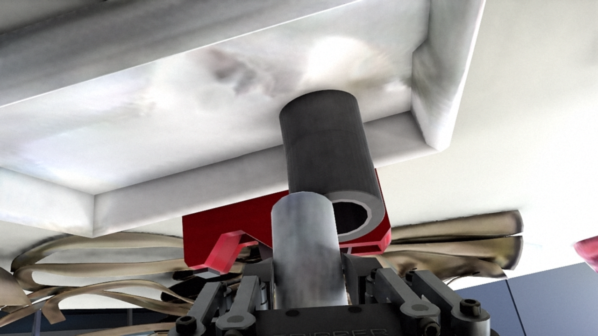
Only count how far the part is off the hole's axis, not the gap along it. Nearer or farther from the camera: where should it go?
farther
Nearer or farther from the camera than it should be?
nearer
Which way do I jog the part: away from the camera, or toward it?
away
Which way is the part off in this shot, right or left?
It's off to the left.
